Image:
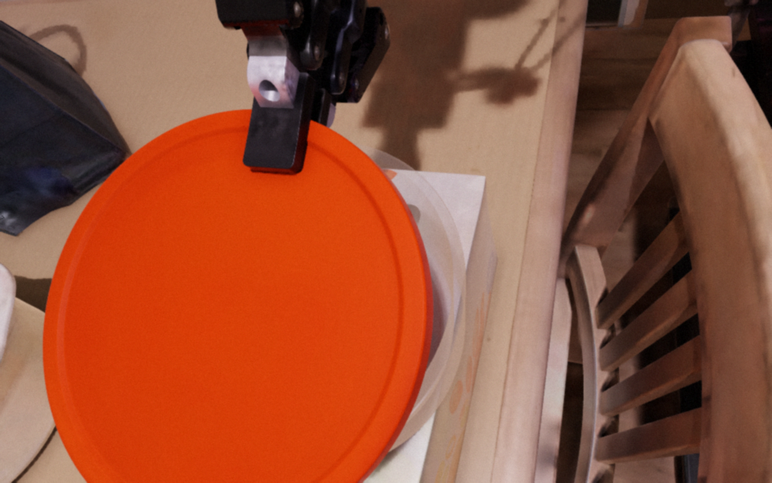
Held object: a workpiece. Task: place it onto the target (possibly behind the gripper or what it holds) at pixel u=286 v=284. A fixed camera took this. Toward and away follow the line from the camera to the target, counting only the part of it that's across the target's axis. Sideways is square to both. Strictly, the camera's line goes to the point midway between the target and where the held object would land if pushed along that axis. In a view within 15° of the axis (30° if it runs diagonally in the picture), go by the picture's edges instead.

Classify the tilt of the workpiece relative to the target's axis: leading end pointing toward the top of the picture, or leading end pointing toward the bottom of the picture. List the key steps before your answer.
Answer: Leading end at (228, 310)
10 mm back along its center line: (213, 308)
If it were straight, that would be at (214, 301)
The difference has a component of 6.1 px toward the bottom of the picture
At about 2.86 px/mm, that's 6.1 / 2.86 = 2.1 mm
Its back end leans asin(2.1 / 10) = 12° that way, so its leading end points toward the top of the picture
Answer: Up

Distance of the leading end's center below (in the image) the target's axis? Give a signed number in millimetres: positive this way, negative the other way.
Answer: 22.2

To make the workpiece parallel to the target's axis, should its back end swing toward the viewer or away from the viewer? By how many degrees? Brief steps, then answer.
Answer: Leading end at (228, 310)
10 mm back along its center line: (213, 308)
If it were straight, that would be at (214, 301)
The difference has a component of 2.9 px toward the viewer
At about 2.19 px/mm, that's 2.9 / 2.19 = 1.3 mm
Its back end leans asin(1.3 / 10) = 7° that way, so its leading end points away from the viewer
Answer: 7° away
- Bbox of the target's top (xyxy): [129, 140, 463, 478]
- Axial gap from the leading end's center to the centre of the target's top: 20.2 mm
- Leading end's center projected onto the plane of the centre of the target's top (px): (253, 326)
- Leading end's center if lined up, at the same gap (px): (265, 264)
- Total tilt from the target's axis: 15°
